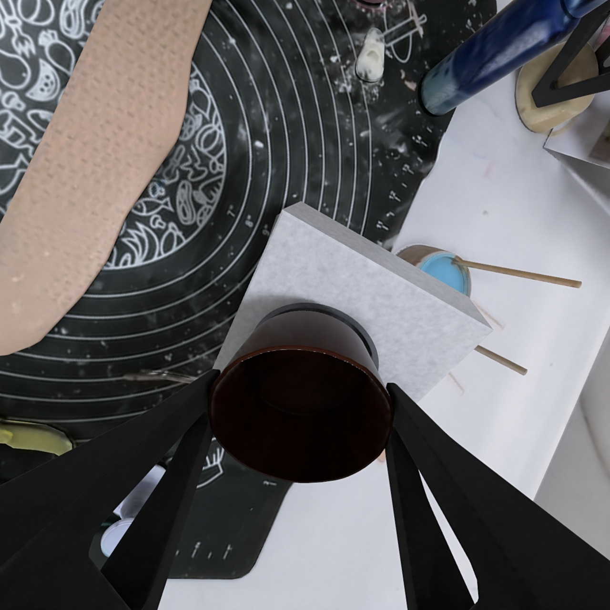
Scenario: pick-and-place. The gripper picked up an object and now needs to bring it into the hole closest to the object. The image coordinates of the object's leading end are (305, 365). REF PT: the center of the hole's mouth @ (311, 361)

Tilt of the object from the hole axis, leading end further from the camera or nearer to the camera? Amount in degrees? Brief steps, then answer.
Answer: If it were straight, the object would be seen about 39° from end-on
It's seen about 38° from end-on
Its back end leans 39 - 38 = 1° nearer to the camera, so its leading end points further from the camera
=> 1 degree further

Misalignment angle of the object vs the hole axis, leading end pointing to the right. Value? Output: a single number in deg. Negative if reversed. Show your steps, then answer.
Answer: Leading end at (305, 365)
30 mm back along its center line: (299, 419)
If it were straight, that would be at (287, 418)
The difference has a component of 11.8 px to the right
At about 2.88 px/mm, that's 11.8 / 2.88 = 4.1 mm
Its back end leans asin(4.1 / 30) = 8° that way, so its leading end points to the left
=> -8

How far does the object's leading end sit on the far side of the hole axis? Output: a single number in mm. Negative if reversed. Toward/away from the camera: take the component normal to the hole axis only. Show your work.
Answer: Leading end at (305, 365), hole at (311, 361)
Gap along the axis ≈ 16.2 mm
Pushed straight in, it lands at (311, 345)
Its miss has a component of 15.5 px nearer to the camera
Scale that way ≈ 1.62 px/mm
Offset = 15.5 / 1.62 = 9.6 mm
=> -9.6
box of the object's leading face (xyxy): [243, 309, 368, 412]
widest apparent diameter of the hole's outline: 121 px
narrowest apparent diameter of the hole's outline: 97 px
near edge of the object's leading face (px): (321, 311)
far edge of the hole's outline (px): (297, 403)
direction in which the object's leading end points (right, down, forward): [0.07, -0.43, 0.90]
